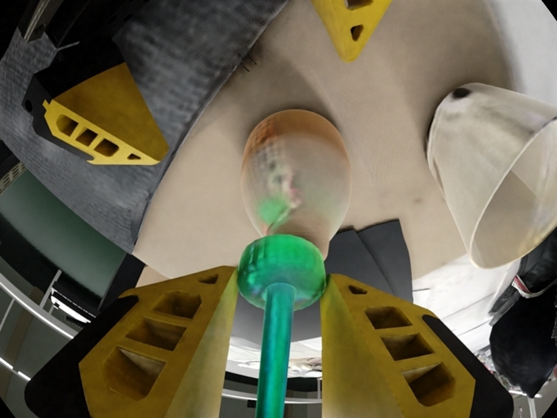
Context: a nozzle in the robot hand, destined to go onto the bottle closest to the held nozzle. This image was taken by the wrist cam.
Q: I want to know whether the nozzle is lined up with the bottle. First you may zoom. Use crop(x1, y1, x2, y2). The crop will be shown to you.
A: crop(130, 128, 420, 418)
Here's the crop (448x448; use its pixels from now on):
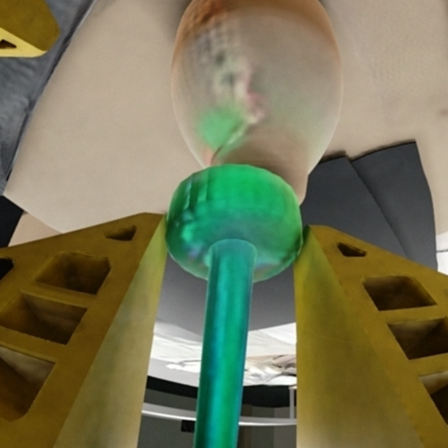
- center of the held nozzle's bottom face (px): (234, 211)
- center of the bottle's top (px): (260, 195)
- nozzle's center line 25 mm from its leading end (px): (231, 300)
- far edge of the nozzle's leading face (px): (235, 249)
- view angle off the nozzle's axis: 47 deg
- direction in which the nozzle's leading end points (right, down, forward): [0.04, -0.55, 0.83]
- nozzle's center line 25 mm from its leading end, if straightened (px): (229, 306)
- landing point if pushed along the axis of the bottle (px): (235, 189)
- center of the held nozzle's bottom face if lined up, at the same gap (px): (260, 216)

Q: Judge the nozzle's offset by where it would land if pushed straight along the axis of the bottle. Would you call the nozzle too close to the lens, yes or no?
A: Yes

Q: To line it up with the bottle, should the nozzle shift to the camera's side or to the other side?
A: the other side

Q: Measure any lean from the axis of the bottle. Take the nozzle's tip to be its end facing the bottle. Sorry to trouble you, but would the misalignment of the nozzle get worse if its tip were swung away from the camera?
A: Yes

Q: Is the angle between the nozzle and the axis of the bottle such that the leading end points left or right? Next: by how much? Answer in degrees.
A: 1 deg left

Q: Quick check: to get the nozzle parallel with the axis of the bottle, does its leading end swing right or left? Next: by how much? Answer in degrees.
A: 1 deg right
